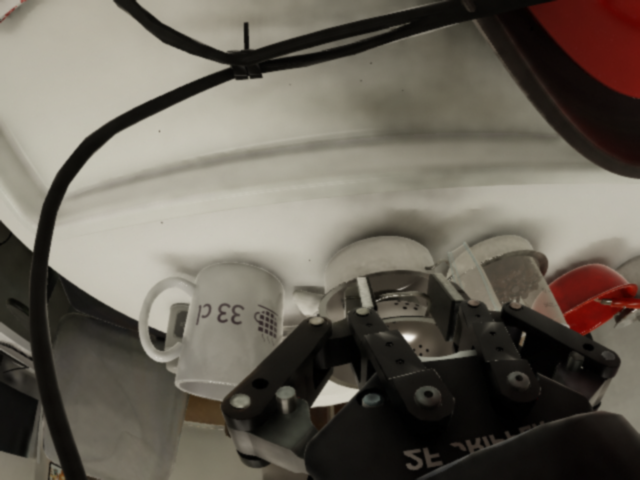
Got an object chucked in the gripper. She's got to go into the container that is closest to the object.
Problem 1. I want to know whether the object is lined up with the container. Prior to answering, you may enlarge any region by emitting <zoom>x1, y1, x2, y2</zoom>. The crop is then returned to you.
<zoom>300, 220, 510, 430</zoom>
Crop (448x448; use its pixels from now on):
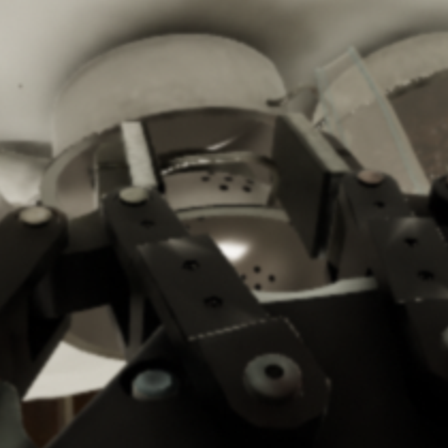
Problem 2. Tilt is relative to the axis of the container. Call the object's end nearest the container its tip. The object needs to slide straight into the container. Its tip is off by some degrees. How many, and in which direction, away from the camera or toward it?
11 degrees, away from the camera.
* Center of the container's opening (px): (179, 186)
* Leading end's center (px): (179, 200)
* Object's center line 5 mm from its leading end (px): (181, 212)
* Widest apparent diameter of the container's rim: 252 px
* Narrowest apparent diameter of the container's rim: 113 px
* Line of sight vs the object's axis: 54 degrees
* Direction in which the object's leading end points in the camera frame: [0.02, -0.63, 0.78]
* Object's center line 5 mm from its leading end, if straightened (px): (181, 213)
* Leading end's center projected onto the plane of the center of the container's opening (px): (177, 187)
